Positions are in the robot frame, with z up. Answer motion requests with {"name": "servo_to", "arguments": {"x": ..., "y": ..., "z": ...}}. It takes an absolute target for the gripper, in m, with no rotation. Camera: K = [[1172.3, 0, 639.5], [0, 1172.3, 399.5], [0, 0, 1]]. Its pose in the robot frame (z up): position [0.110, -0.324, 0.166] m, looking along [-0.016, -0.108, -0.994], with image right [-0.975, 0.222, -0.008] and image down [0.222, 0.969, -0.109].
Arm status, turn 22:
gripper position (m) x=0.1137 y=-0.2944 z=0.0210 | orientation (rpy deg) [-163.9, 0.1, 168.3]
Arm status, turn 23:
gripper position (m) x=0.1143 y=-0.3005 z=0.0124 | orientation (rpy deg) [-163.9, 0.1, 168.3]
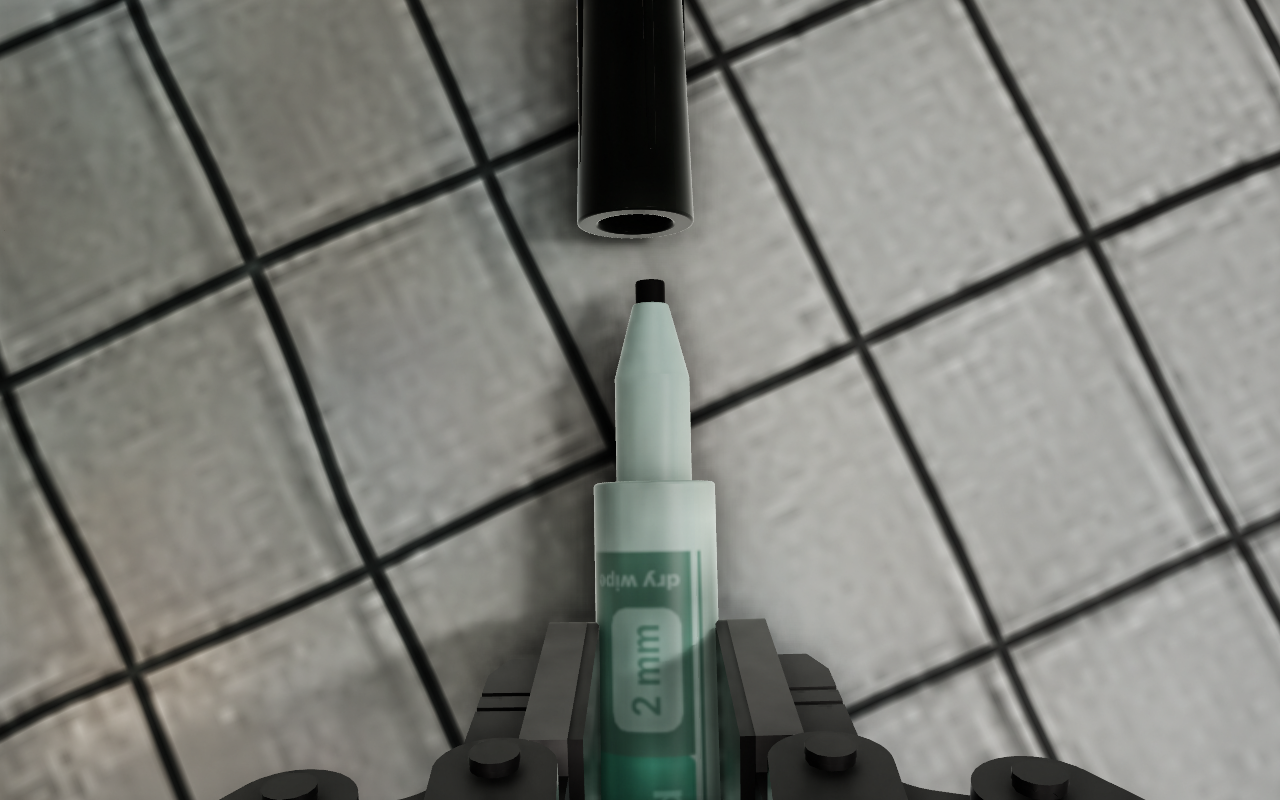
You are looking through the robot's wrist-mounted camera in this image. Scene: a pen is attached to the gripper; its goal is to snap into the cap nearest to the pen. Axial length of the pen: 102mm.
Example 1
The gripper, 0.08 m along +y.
{"name": "servo_to", "arguments": {"x": 0.1143, "y": -0.2205, "z": 0.0124}}

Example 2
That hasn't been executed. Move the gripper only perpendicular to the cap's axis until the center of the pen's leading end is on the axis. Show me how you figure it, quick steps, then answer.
Now at x=0.1143 y=-0.3005 z=0.0124
Move by x=0.0018 y=-0.0004 z=0.0001
x: 0.1143 + 0.0018 = 0.1161
y: -0.3005 - 0.0004 = -0.3009
z: 0.0124 + 0.0001 = 0.0125
=> {"name": "servo_to", "arguments": {"x": 0.1161, "y": -0.3009, "z": 0.0125}}

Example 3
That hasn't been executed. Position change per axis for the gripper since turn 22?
x=0.0006 y=-0.0061 z=-0.0086
